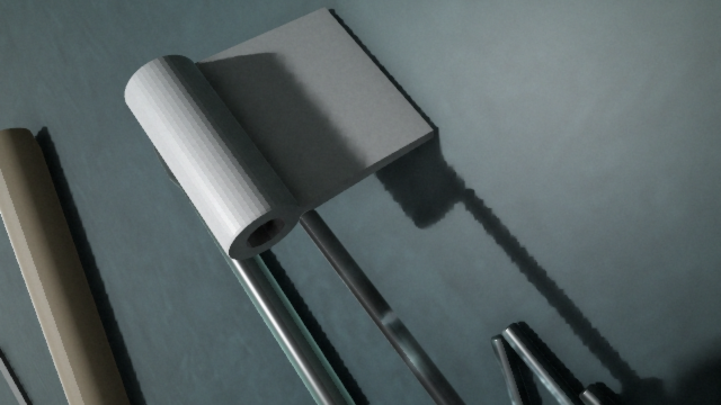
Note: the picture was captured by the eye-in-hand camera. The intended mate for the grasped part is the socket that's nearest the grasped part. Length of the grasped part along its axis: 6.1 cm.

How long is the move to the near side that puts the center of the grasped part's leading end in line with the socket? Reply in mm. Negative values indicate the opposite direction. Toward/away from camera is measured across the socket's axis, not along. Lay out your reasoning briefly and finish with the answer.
Leading end at (306, 215), socket at (265, 232)
Gap along the axis ≈ 3.3 mm
Pushed straight in, it lands at (297, 203)
Its miss has a component of 5.8 px to the near side
Scale that way ≈ 1.81 px/mm
Offset = 5.8 / 1.81 = 3.2 mm
Final answer: -3.2
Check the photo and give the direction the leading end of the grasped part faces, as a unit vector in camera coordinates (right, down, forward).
[-0.59, -0.73, 0.33]
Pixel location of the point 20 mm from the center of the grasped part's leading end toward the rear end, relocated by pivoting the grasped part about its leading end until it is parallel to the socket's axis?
(363, 291)
